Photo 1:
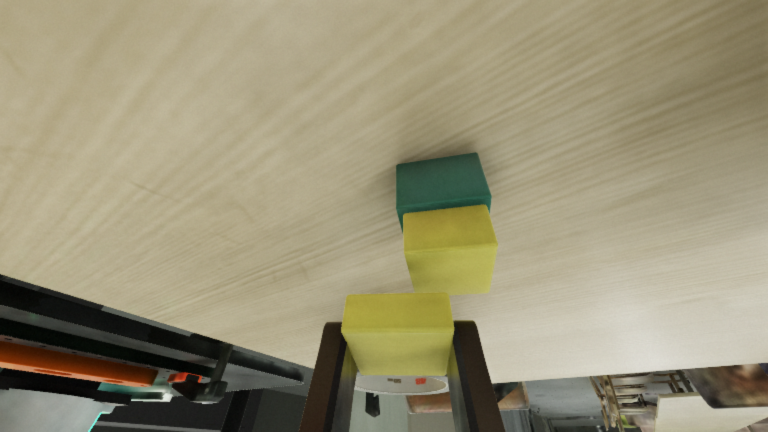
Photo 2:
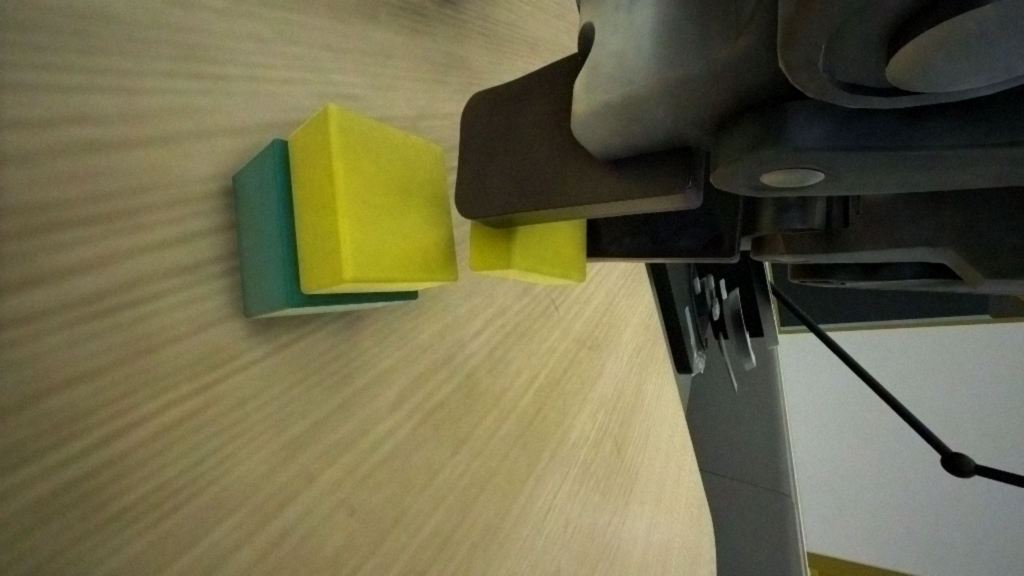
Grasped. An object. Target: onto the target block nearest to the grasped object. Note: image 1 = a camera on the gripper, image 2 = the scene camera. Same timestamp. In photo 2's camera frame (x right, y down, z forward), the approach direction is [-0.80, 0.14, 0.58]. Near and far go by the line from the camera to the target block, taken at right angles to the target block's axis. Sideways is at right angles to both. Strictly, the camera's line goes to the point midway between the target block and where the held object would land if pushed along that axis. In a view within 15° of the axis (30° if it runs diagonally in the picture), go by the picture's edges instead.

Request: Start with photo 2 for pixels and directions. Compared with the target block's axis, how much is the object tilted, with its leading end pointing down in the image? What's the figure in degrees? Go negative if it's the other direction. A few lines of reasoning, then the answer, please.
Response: Leading end at (513, 205)
10 mm back along its center line: (553, 197)
If it were straight, that would be at (553, 192)
The difference has a component of 4.7 px down in the image
At about 5.06 px/mm, that's 4.7 / 5.06 = 0.9 mm
Its tail end leans asin(0.9 / 10) = 5° that way, so its leading end points up in the image
So: -5

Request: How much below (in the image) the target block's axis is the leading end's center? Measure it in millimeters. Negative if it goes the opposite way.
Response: 8.5

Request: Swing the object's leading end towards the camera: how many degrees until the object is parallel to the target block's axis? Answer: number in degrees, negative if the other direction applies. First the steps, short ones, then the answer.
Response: If it were straight, the object would be seen about 58° from end-on
It's seen about 55° from end-on
Its tail end leans 58 - 55 = 3° closer to the camera, so its leading end points farther from the camera
So: 3

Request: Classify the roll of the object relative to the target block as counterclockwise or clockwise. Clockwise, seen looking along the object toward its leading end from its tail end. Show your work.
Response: Across its leading end, its midline runs from (511, 279) to (515, 134)
Matched to the target block, that would run from (516, 279) to (510, 131)
So it's rolled about 6° clockwise
So: Clockwise

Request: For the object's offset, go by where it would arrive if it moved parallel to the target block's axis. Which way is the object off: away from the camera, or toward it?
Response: away

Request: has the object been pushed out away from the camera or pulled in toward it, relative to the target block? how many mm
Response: pushed out away from the camera, 15.4 mm

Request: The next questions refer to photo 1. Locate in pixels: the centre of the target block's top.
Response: (451, 276)

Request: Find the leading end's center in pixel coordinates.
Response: (399, 319)

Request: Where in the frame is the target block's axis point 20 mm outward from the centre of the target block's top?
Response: (460, 337)

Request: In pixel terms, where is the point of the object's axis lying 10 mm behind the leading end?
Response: (400, 353)

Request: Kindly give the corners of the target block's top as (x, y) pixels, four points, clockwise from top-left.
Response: (402, 253), (500, 244), (490, 294), (415, 298)

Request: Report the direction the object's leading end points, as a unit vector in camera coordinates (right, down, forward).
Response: [0.03, -0.68, 0.73]

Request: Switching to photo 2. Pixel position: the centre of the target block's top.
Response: (403, 202)

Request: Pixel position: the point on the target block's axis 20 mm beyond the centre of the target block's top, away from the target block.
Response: (477, 170)

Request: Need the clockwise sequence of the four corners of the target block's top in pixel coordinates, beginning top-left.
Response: (327, 97), (445, 145), (461, 281), (344, 282)

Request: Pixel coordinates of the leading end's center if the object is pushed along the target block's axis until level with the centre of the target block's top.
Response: (464, 222)

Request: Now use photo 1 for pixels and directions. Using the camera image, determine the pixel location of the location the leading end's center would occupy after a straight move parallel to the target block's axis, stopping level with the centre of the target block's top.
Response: (399, 277)

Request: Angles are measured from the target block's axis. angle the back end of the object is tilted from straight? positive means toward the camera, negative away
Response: +6°

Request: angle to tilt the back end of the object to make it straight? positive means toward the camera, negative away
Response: -6°

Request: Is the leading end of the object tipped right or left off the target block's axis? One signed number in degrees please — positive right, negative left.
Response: -1
